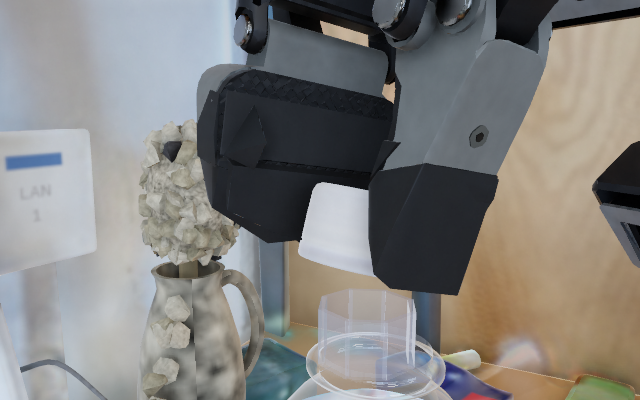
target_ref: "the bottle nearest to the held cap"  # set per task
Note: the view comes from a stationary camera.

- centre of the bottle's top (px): [366, 304]
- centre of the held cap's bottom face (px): [359, 266]
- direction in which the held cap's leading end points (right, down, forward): [-0.21, 0.98, 0.01]
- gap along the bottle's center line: 9.9 mm
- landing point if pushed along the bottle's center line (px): [358, 306]
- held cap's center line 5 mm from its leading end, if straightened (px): [360, 245]

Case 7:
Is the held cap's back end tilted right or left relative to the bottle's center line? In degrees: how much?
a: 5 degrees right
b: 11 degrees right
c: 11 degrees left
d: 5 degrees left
b

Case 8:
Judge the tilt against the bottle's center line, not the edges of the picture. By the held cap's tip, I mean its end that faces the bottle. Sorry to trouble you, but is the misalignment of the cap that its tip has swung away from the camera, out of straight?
No

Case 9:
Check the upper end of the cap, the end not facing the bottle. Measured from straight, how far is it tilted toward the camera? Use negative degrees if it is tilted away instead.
-10°

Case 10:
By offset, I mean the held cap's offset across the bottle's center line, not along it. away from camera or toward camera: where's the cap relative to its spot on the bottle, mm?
toward camera, 1.6 mm

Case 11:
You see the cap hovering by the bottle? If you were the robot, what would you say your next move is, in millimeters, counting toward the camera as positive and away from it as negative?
-1.6 mm
